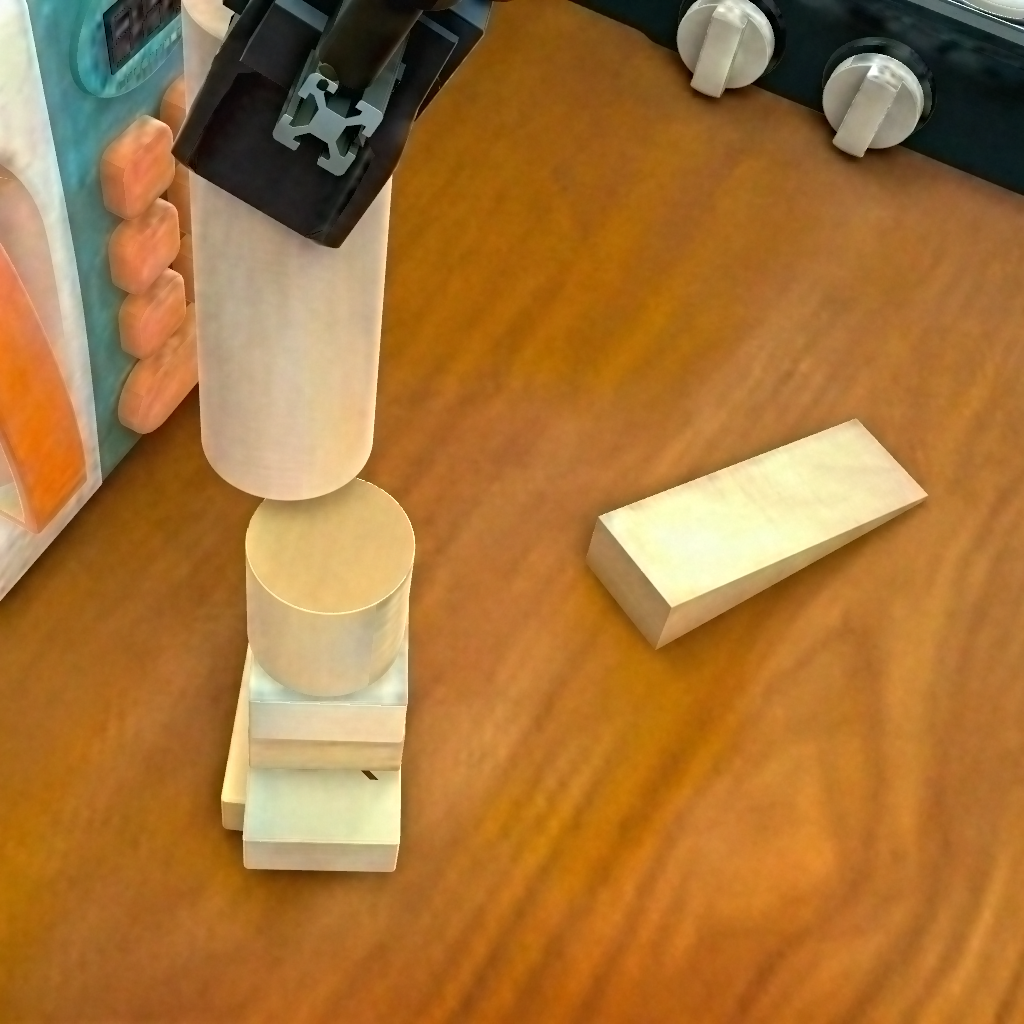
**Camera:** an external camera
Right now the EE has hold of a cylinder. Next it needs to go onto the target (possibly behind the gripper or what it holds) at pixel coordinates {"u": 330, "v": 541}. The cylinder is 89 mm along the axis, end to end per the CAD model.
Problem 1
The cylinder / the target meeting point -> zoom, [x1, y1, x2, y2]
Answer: [60, 60, 640, 640]
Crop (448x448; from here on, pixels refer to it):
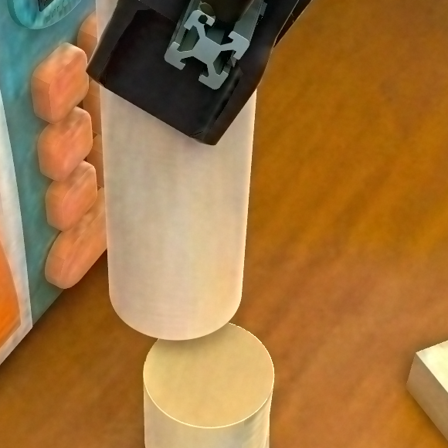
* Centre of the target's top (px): [209, 371]
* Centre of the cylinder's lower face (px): [175, 291]
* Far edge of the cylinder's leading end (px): [178, 244]
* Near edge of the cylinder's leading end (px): [173, 341]
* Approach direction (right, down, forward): [-0.12, 0.57, 0.81]
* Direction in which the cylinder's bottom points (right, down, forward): [-0.12, 0.64, 0.76]
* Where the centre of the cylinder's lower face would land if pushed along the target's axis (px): [175, 312]
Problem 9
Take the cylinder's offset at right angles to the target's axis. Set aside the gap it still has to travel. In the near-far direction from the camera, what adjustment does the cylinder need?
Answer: Move it nearer the camera.
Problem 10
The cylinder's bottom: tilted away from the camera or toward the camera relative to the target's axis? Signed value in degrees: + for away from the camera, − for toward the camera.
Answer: -5
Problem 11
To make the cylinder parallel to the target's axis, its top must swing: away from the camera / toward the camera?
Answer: Toward
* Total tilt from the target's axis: 5°
